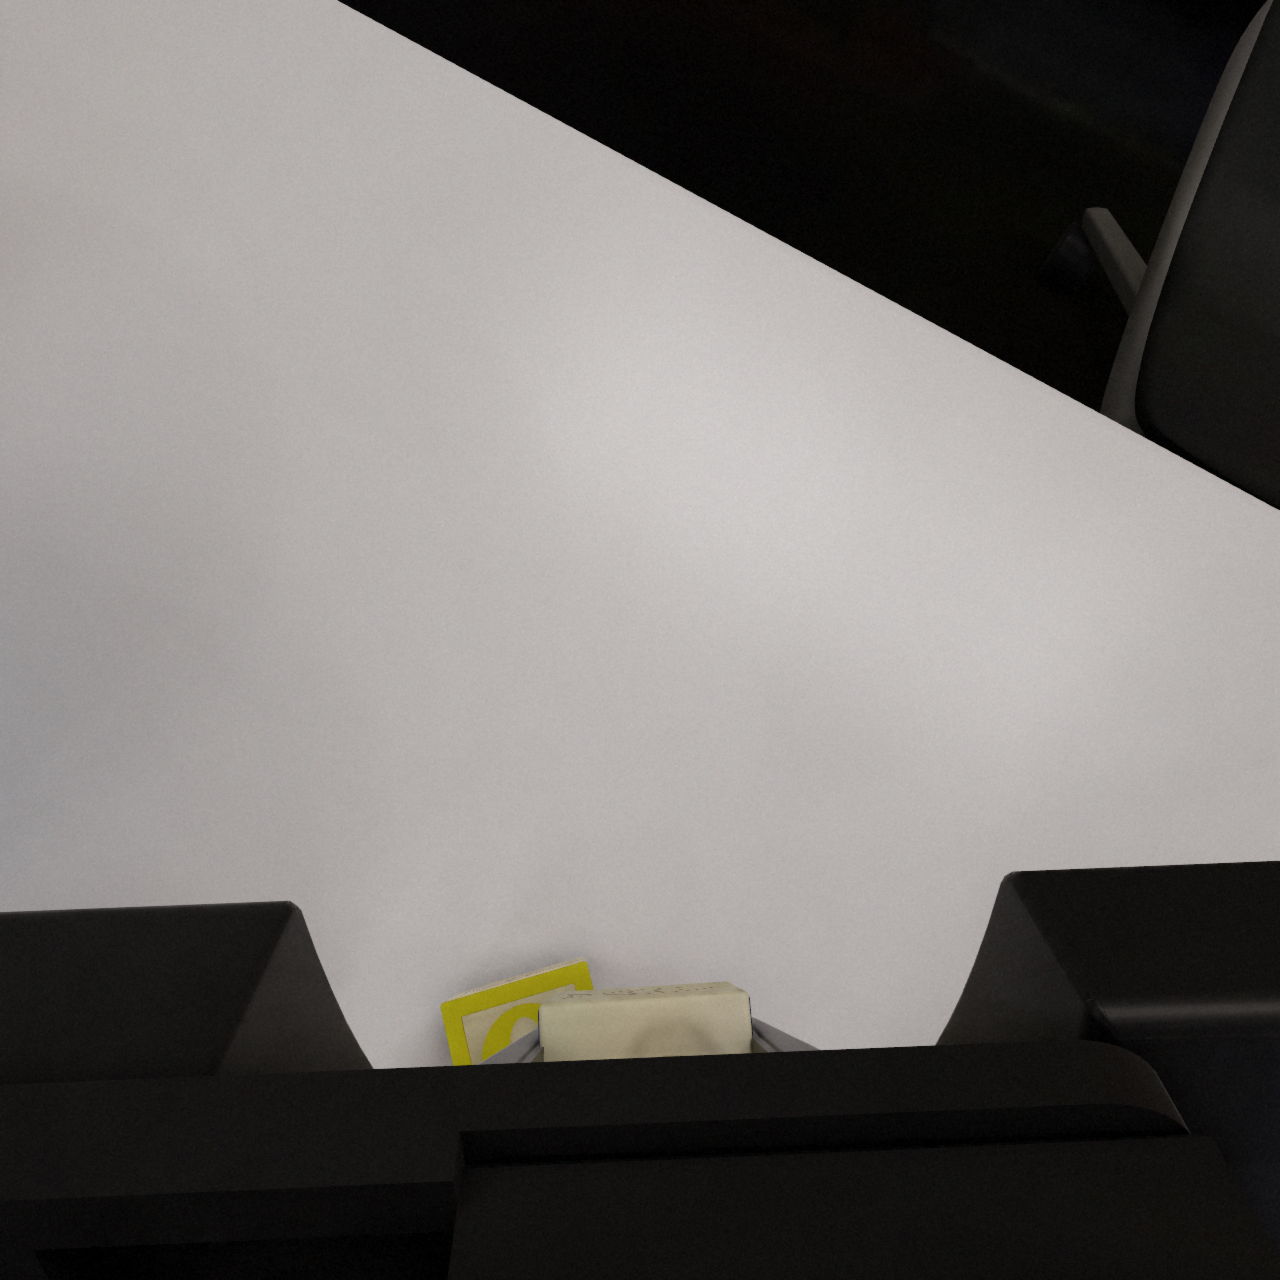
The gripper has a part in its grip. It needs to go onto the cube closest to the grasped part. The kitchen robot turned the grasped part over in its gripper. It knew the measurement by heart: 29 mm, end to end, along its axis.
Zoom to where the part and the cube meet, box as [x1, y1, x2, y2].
[330, 540, 1070, 1280]
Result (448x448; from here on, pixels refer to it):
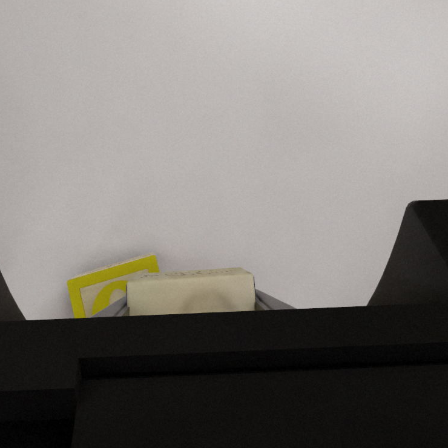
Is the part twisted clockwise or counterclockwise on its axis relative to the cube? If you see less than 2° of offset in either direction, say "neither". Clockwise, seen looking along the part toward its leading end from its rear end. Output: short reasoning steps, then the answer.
Across its leading end, its midline runs from (137, 331) to (247, 324)
Matched to the cube, that would run from (139, 344) to (245, 312)
So it's rolled about 12° clockwise
Answer: Clockwise
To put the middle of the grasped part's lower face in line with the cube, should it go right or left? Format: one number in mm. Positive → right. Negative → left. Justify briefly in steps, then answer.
Leading end at (192, 328), cube at (122, 314)
Gap along the axis ≈ 33.7 mm
Pushed straight on, it lands at (184, 311)
Its miss has a component of 62.2 px right
Scale that way ≈ 3.17 px/mm
Offset = 62.2 / 3.17 = 19.6 mm
Answer: -19.6
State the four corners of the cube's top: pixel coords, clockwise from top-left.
(65, 280), (155, 254), (179, 348), (87, 378)
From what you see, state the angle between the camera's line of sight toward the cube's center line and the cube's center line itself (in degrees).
7
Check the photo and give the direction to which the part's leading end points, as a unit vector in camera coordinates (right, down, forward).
[0.00, 0.28, 0.96]
